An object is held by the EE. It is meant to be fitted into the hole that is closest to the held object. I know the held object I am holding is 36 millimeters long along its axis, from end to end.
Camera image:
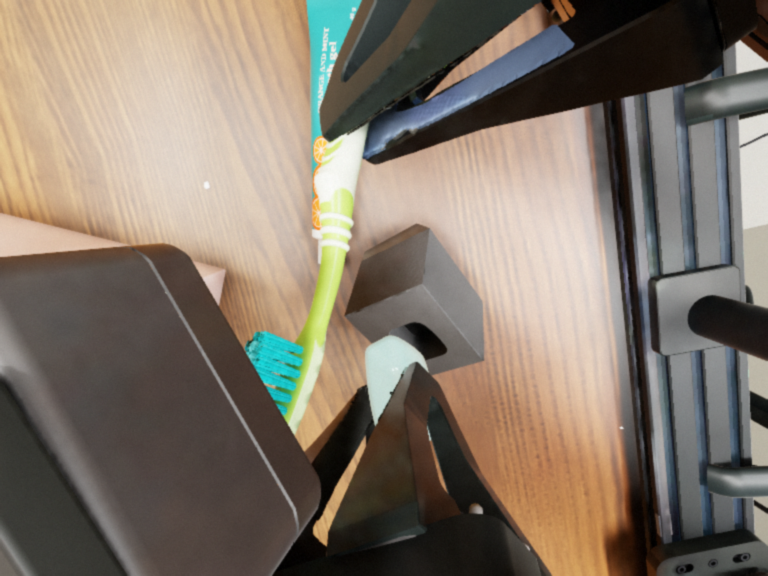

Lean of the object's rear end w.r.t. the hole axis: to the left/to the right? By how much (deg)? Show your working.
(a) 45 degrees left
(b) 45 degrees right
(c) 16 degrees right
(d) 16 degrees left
Leading end at x=392, y=349
10 mm back along its center line: x=396, y=371
If it were straight, that would be at x=389, y=370
The difference has a component of 7.4 px to the right
At about 2.66 px/mm, that's 7.4 / 2.66 = 2.8 mm
Its rear end leans asin(2.8 / 10) = 16° that way, so its leading end points to the left
Answer: c
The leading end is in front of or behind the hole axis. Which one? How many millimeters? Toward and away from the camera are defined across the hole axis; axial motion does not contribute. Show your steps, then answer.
Leading end at x=392, y=349, hole at x=416, y=342
Gap along the axis ≈ 12.0 mm
Pushed straight in, it lands at x=396, y=327
Its miss has a component of 12.4 px toward the viewer
Scale that way ≈ 1.56 px/mm
Offset = 12.4 / 1.56 = 7.9 mm
Answer: 7.9 mm in front
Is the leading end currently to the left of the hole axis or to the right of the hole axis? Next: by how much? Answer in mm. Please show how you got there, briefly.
Leading end at x=392, y=349, hole at x=416, y=342
Gap along the axis ≈ 12.0 mm
Pushed straight in, it lands at x=396, y=327
Its miss has a component of 22.3 px to the left
Scale that way ≈ 2.39 px/mm
Offset = 22.3 / 2.39 = 9.3 mm
Answer: 9.3 mm left
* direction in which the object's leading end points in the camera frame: [-0.12, -0.71, 0.69]
